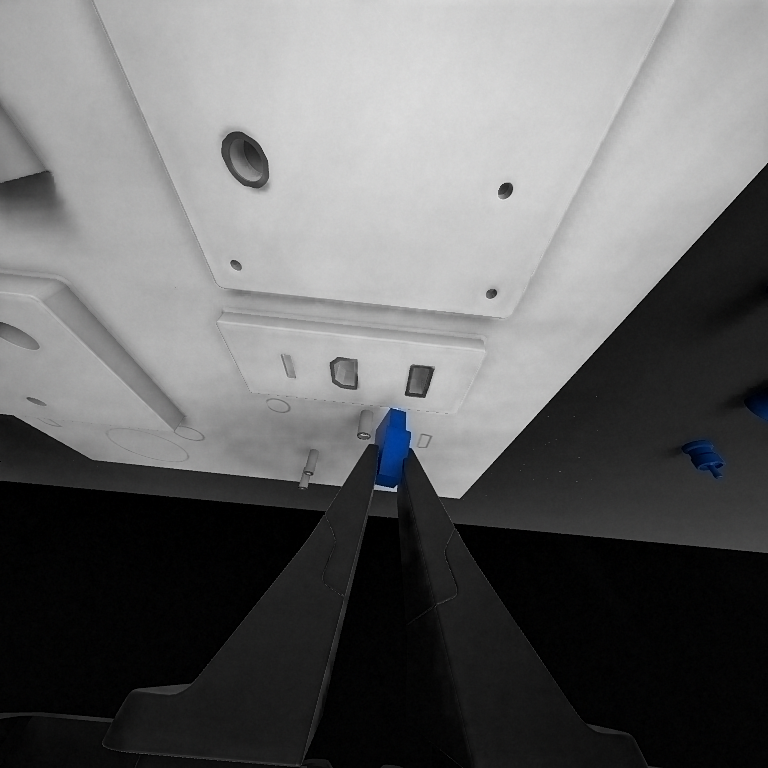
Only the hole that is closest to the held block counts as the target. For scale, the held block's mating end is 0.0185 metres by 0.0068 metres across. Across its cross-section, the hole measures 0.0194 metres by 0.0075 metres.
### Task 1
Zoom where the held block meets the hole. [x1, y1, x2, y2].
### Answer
[280, 310, 490, 520]
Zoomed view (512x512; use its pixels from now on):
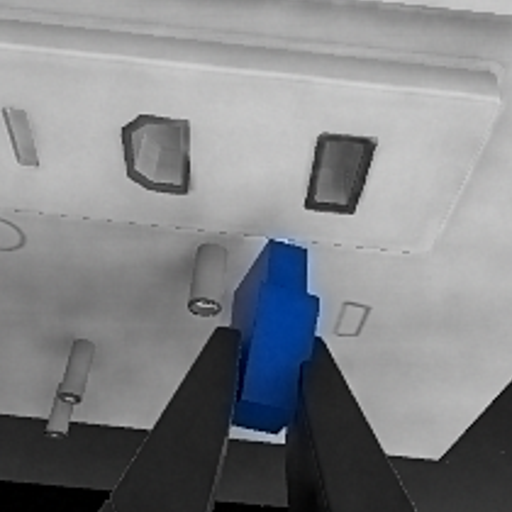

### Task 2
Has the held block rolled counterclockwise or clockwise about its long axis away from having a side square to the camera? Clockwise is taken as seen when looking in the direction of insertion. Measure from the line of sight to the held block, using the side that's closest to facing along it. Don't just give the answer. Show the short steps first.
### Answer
Across its leading end, its midline runs from (250, 267) to (286, 277)
Square to the camera, that would run from (249, 270) to (288, 273)
So it's rolled about 19° clockwise
Answer: Clockwise

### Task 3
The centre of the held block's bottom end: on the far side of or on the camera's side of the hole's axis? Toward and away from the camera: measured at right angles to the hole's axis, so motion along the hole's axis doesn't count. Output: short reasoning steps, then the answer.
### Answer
Leading end at (268, 272), hole at (338, 176)
Gap along the axis ≈ 25.3 mm
Pushed straight in, it lands at (276, 165)
Its miss has a component of 9.4 px towards the camera
Scale that way ≈ 3.28 px/mm
Offset = 9.4 / 3.28 = 2.9 mm
Answer: Camera's side

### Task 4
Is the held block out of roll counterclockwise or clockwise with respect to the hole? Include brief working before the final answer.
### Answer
Across its leading end, its midline runs from (250, 267) to (286, 277)
Matched to the hole, that would run from (249, 270) to (288, 274)
So it's rolled about 16° clockwise
Answer: Clockwise

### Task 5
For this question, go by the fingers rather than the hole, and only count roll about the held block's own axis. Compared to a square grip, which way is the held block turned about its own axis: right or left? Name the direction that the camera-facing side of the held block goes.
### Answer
Right

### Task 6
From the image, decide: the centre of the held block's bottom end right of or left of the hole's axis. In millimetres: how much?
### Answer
Left, 12.4 mm
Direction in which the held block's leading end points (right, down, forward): [0.07, -0.74, 0.67]
